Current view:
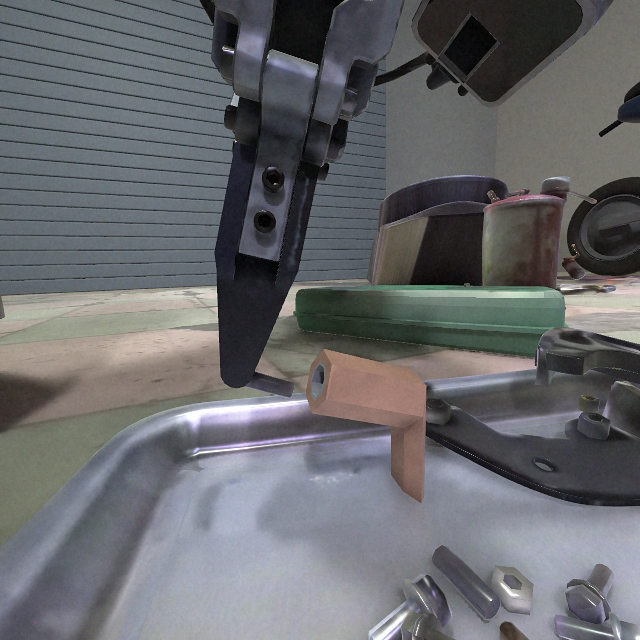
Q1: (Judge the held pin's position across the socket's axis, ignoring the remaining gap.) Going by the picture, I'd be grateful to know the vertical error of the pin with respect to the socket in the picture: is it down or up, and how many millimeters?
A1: Down, 4.4 mm
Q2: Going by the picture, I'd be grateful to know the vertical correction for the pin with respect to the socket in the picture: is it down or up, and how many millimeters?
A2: Up, 4.4 mm
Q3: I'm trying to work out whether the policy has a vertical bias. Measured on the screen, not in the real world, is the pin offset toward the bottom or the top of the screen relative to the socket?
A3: Bottom
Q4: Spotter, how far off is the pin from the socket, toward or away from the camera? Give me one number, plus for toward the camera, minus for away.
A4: -1.7 mm
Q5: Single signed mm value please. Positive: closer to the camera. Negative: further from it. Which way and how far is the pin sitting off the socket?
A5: -1.7
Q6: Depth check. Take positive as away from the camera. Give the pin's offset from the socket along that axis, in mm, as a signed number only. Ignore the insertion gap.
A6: +1.7
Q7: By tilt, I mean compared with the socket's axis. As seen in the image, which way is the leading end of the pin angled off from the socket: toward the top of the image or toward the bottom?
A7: bottom
